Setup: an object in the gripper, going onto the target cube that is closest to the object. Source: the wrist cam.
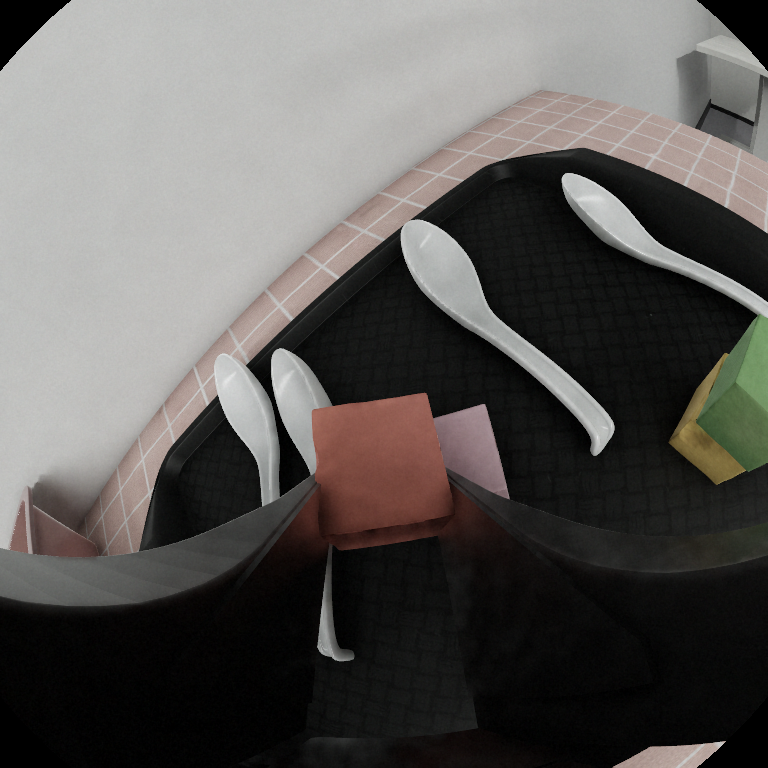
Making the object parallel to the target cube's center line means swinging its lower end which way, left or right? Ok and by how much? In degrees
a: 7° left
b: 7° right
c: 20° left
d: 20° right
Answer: d
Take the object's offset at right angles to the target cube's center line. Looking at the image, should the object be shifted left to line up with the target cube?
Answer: No
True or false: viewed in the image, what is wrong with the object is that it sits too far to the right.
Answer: False
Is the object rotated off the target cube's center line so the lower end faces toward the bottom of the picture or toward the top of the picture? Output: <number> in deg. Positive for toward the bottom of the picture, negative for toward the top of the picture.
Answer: 5
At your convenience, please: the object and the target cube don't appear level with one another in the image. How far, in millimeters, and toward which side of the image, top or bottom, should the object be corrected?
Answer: Toward the top, 12.5 mm
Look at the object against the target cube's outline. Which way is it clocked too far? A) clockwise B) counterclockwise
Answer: B
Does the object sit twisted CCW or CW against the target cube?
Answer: It sits twisted 2° CCW.
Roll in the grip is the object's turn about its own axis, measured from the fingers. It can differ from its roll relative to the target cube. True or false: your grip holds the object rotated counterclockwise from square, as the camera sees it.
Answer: True
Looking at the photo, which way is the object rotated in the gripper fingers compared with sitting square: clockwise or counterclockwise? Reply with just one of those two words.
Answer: counterclockwise
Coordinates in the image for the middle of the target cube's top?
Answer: [449, 456]
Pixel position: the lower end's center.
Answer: [381, 492]
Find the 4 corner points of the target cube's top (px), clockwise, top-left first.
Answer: [397, 426], [484, 401], [507, 490], [410, 513]
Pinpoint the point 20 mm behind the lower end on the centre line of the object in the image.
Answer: [379, 473]
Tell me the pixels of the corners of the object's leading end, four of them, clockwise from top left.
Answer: [328, 451], [419, 437], [441, 535], [339, 551]
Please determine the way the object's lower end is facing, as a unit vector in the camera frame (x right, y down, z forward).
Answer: [0.03, 0.56, 0.83]
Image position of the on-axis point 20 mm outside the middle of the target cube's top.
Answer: [436, 440]
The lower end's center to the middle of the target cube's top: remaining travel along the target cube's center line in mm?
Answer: 8.8 mm
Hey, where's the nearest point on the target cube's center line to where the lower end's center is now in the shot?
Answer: [443, 450]
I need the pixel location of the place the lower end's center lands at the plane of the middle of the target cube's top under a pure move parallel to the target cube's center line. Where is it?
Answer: [391, 496]
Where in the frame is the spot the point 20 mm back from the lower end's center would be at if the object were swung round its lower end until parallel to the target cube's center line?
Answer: [355, 480]
